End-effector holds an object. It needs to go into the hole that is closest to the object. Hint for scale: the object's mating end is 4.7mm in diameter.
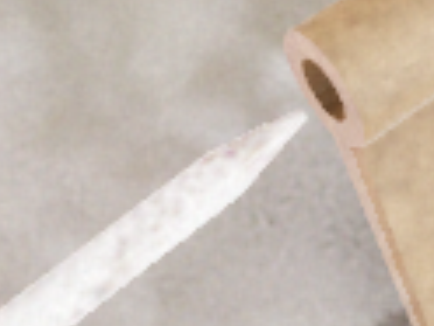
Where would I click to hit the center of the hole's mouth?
[323, 89]
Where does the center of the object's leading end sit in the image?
[303, 113]
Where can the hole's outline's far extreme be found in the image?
[314, 95]
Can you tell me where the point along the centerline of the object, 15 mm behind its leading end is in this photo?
[169, 214]
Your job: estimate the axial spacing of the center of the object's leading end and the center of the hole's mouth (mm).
4.5
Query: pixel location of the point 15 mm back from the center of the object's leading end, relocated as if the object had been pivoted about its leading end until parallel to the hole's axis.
[163, 203]
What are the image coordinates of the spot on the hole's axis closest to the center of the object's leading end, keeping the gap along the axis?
[285, 114]
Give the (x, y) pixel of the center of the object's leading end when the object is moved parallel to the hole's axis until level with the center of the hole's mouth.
[341, 88]
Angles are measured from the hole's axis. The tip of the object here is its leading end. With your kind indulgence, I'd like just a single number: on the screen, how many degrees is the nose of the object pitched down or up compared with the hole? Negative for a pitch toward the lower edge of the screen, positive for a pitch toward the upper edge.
+4°
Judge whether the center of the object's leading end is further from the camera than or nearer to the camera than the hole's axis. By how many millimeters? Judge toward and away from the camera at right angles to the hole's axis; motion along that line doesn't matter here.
5.2 mm nearer
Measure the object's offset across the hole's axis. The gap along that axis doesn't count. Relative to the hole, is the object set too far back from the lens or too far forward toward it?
Too far forward toward the lens, 5.2 mm.
